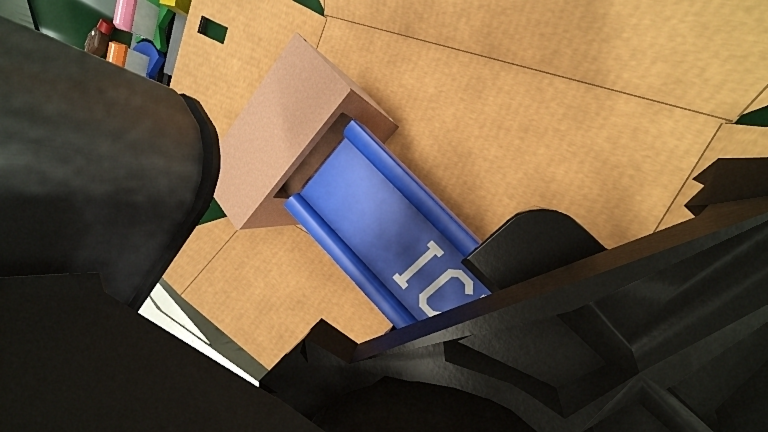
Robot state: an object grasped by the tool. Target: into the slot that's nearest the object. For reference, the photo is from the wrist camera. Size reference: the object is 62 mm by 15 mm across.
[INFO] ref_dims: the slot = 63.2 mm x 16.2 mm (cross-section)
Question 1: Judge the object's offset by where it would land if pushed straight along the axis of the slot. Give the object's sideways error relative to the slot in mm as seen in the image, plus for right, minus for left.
+1.6 mm
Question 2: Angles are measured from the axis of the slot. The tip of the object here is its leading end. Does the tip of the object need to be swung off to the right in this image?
Yes.
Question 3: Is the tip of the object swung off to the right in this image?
No.
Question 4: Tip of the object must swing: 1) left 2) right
2
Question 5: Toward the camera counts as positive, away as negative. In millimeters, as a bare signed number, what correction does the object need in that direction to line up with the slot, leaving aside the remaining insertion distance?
-2.4
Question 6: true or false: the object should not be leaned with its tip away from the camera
false
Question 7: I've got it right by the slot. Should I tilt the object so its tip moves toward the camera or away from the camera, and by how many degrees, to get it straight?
Tip away from the camera, 7°
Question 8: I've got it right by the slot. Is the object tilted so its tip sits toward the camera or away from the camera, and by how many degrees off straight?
Tip toward the camera, 7°
